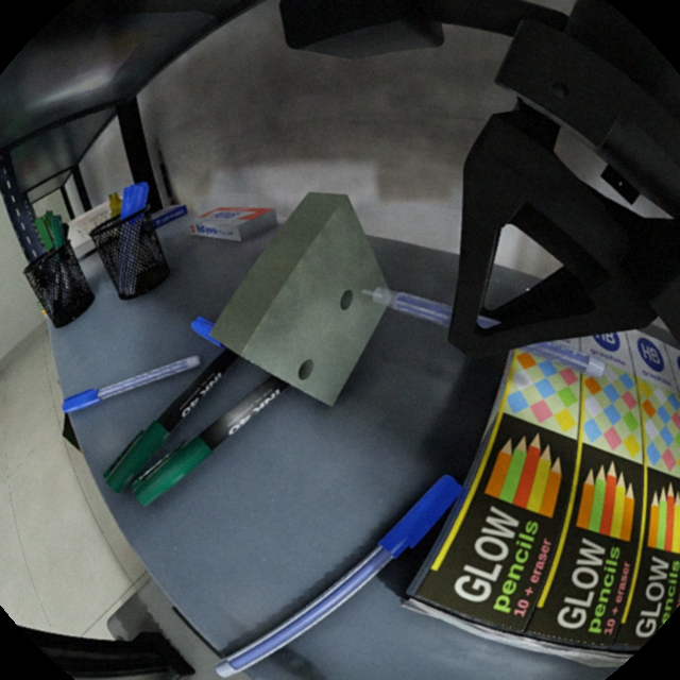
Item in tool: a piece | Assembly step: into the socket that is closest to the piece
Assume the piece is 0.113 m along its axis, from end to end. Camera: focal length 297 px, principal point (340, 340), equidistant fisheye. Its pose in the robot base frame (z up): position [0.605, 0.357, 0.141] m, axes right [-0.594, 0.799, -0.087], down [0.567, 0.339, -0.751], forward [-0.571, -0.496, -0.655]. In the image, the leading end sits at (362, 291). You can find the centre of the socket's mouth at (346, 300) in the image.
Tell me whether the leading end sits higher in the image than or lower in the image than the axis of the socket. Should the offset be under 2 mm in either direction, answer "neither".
Higher
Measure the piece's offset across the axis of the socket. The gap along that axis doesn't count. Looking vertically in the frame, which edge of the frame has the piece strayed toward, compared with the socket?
The top edge
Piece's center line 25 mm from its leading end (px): (411, 305)
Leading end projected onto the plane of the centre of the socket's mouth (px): (350, 287)
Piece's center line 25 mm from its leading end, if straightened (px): (410, 306)
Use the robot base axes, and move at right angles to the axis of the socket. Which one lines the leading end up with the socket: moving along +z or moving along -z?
-z
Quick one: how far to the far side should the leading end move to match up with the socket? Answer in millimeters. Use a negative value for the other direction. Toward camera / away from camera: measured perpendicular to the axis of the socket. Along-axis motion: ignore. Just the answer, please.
+1
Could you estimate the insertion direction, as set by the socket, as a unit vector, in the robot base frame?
[0.00, -1.00, 0.00]
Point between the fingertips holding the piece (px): (463, 341)
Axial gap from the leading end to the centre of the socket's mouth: 7 mm
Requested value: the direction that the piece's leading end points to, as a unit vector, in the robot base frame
[0.06, -1.00, 0.00]
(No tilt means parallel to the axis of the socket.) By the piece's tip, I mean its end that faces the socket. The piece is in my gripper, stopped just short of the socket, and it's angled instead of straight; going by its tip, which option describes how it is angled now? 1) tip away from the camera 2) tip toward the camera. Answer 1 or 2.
2
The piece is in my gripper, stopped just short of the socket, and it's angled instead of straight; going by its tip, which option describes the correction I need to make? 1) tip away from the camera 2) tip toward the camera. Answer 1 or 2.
1
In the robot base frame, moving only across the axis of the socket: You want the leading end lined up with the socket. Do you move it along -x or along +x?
+x
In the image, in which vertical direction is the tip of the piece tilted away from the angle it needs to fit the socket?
Down
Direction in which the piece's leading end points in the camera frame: [-0.83, -0.31, 0.46]
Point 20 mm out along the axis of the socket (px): (382, 312)
